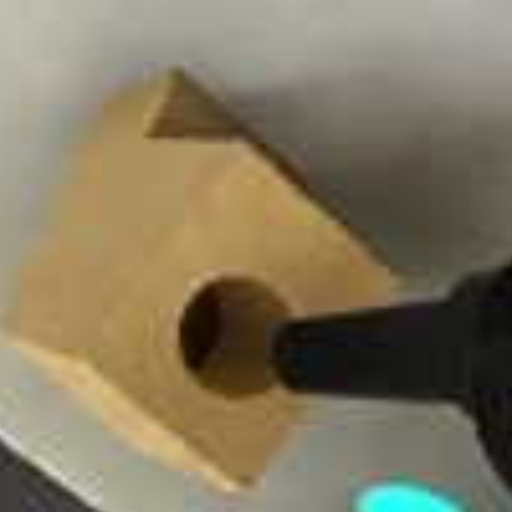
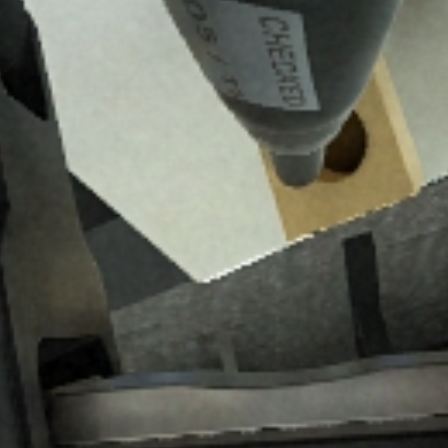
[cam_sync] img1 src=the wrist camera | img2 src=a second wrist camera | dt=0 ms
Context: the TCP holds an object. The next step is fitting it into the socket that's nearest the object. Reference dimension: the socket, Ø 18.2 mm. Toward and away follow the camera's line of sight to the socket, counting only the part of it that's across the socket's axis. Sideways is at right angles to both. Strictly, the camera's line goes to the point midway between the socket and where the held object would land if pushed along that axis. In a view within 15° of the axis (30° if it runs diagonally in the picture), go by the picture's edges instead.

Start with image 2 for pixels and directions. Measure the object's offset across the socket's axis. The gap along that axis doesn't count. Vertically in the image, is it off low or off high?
Low
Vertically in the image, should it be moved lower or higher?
Higher
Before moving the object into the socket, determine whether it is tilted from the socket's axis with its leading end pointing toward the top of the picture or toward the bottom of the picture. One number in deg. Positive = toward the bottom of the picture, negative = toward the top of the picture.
24
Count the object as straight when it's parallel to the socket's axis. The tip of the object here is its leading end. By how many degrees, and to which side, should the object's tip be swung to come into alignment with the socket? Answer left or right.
7 degrees, right
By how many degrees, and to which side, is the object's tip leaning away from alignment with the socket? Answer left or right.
7 degrees, left
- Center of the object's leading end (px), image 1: (298, 356)
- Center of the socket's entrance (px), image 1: (237, 337)
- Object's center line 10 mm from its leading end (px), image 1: (359, 355)
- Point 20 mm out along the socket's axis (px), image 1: (297, 352)
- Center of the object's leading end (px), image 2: (297, 163)
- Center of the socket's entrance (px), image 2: (329, 141)
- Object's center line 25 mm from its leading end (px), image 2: (295, 113)
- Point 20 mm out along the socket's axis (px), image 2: (315, 145)
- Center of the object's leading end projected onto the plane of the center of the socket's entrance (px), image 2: (319, 155)
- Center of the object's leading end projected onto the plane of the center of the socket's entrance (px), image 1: (212, 335)
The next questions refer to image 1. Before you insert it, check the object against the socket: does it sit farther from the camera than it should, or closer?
Closer
